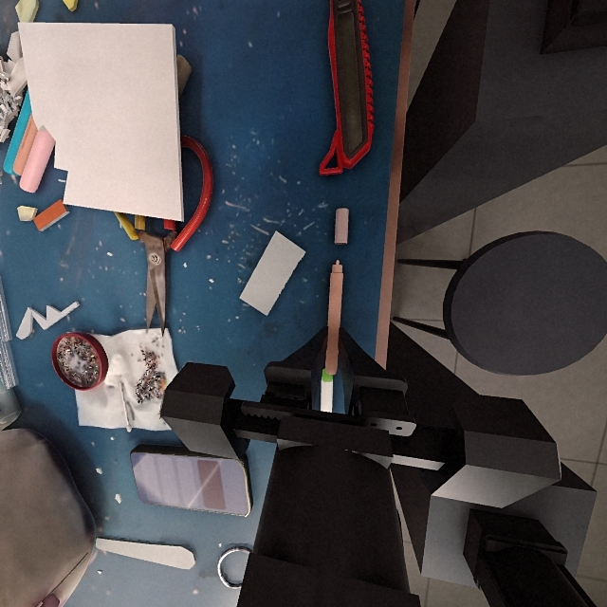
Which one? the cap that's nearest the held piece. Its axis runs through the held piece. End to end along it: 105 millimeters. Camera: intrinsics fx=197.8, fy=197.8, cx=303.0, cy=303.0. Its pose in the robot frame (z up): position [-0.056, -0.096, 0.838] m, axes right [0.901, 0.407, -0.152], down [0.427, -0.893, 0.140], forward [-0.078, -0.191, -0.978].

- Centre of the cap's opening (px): (340, 243)
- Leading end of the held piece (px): (337, 260)
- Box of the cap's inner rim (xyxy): [335, 242, 346, 244]
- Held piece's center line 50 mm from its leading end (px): (334, 314)
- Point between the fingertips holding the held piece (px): (334, 329)
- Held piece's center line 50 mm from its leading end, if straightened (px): (335, 314)
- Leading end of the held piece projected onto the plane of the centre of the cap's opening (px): (338, 243)
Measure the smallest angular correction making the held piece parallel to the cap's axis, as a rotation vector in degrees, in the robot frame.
[6, 3, 1]
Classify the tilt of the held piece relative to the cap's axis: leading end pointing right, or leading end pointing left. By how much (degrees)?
Right, 1 degree
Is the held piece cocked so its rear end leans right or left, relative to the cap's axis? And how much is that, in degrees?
Left, 1 degree
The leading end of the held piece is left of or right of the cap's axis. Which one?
Left
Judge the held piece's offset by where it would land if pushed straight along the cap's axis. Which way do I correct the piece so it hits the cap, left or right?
right
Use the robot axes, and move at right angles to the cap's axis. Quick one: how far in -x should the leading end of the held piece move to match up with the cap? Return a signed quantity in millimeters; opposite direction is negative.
-2.0
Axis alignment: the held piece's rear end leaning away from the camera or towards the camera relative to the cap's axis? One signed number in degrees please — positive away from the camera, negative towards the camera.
-7
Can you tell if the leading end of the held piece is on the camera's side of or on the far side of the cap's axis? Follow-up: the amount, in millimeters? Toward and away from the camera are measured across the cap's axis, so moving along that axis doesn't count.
Hard to tell from this view: somewhere between 12.0 mm to the camera's side and 12.0 mm to the far side. I'd look again from closer, or from another side.
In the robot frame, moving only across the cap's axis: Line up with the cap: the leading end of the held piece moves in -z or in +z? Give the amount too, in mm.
Can't tell exactly from this view: somewhere between 8.0 mm -z and 16.0 mm +z. I'd look again from closer, or from another side.
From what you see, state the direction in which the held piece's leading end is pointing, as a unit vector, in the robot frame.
[-0.37, 0.92, -0.11]
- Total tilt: 7 degrees
